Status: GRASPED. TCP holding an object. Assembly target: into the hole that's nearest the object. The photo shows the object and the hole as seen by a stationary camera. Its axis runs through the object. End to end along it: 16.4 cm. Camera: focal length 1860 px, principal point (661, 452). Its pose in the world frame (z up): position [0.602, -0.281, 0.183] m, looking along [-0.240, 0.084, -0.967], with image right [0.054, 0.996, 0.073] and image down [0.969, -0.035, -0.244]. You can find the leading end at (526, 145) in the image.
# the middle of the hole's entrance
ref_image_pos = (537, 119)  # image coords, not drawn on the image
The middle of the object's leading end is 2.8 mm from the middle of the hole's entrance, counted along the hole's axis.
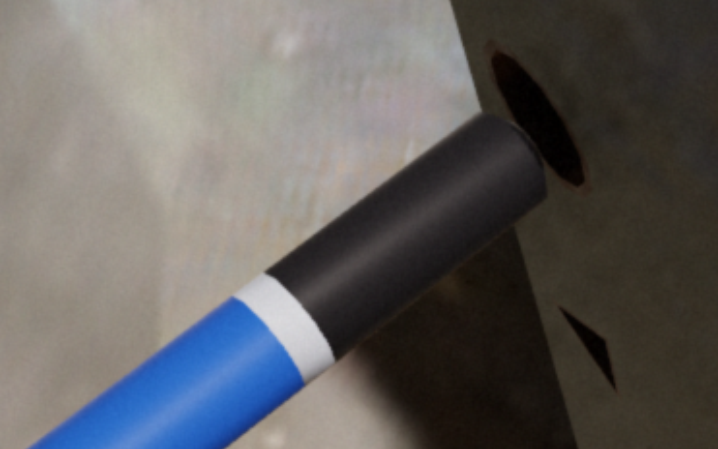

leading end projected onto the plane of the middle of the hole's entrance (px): (559, 123)
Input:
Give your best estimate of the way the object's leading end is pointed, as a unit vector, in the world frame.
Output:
[-0.63, 0.77, -0.09]
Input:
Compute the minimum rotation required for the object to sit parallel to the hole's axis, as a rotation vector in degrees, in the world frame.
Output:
[4, 3, -6]
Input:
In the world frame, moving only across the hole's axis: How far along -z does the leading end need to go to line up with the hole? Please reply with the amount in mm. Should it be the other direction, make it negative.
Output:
+3.9
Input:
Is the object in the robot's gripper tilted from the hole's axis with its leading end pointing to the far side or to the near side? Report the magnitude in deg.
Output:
far side, 7 degrees
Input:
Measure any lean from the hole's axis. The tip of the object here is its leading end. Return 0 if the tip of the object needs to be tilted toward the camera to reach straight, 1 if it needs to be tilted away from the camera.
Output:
0
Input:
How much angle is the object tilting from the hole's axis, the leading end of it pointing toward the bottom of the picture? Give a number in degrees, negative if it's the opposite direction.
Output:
-3
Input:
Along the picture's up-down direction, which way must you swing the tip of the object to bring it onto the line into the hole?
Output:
Downward
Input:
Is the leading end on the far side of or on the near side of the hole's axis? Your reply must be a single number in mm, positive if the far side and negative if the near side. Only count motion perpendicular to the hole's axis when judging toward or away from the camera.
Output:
-4.5
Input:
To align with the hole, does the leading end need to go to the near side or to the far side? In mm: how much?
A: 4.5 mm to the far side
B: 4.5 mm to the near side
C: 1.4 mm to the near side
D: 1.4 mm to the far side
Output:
A
